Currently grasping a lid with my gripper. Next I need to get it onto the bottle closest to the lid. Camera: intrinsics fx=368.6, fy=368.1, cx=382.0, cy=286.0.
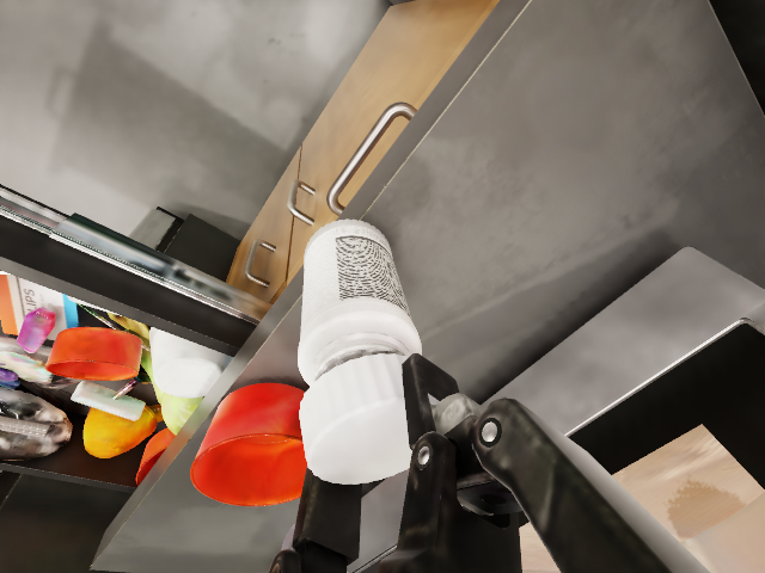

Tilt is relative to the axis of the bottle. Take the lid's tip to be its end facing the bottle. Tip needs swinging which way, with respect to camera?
Away from the camera.
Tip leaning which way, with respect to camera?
Toward the camera.
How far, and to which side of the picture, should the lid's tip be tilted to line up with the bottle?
7° to the right
